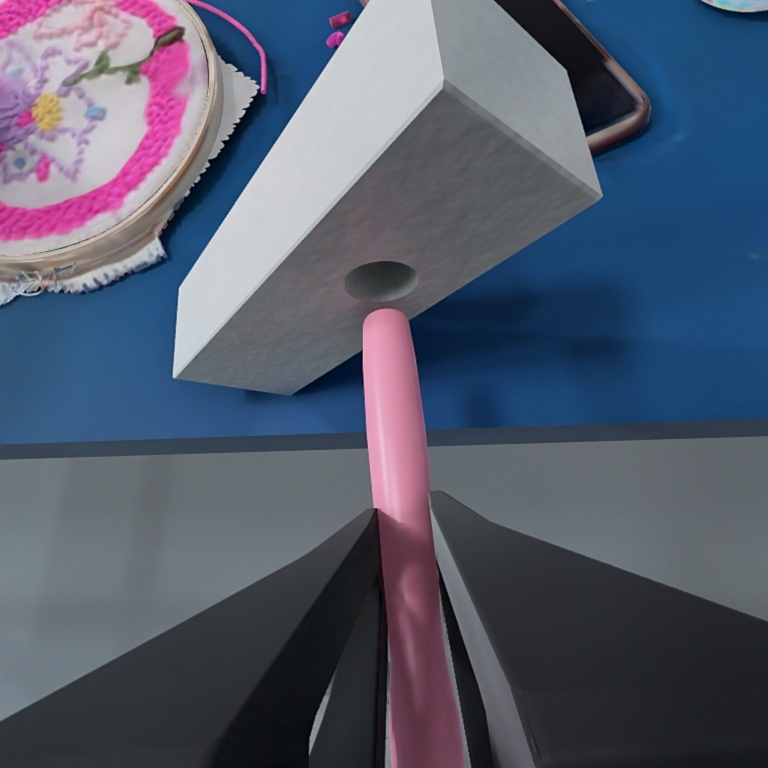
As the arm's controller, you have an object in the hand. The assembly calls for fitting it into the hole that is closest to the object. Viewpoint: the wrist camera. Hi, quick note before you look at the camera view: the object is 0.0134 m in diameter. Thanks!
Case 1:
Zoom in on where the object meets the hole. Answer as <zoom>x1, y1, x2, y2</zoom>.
<zoom>250, 130, 610, 490</zoom>
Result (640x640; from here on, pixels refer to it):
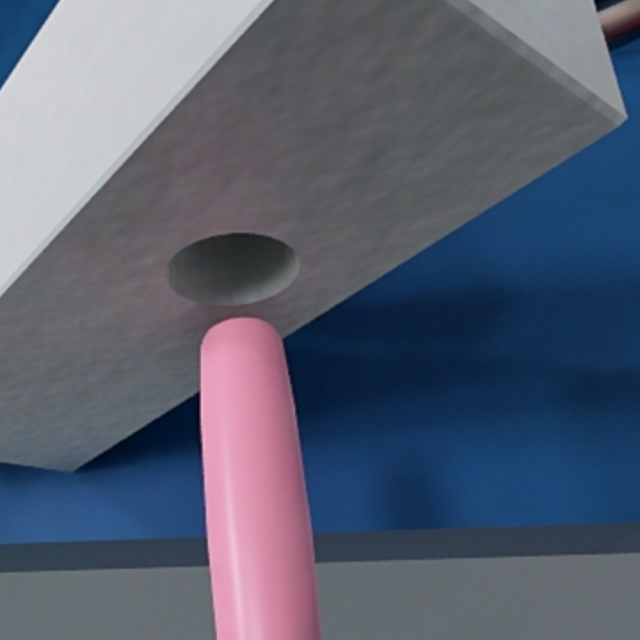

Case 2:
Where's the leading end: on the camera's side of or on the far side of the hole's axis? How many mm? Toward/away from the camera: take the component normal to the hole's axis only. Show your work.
Leading end at (240, 337), hole at (232, 272)
Gap along the axis ≈ 4.1 mm
Pushed straight in, it lands at (238, 313)
Its miss has a component of 41.3 px away from the camera
Scale that way ≈ 3.64 px/mm
Offset = 41.3 / 3.64 = 11.3 mm
Answer: far side, 11.3 mm

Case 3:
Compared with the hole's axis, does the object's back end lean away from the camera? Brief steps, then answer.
If it were straight, the object would be seen about 63° from end-on
It's seen about 58° from end-on
Its back end leans 63 - 58 = 5° towards the camera, so its leading end points away from the camera
Answer: no

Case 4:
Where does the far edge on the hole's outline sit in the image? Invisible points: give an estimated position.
(236, 305)

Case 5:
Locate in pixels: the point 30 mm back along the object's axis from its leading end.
(259, 533)

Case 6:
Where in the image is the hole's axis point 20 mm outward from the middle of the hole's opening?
(245, 409)

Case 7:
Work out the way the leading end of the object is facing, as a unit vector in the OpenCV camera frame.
[-0.08, -0.91, 0.41]

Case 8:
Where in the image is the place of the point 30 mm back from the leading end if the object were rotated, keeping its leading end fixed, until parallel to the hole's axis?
(259, 539)
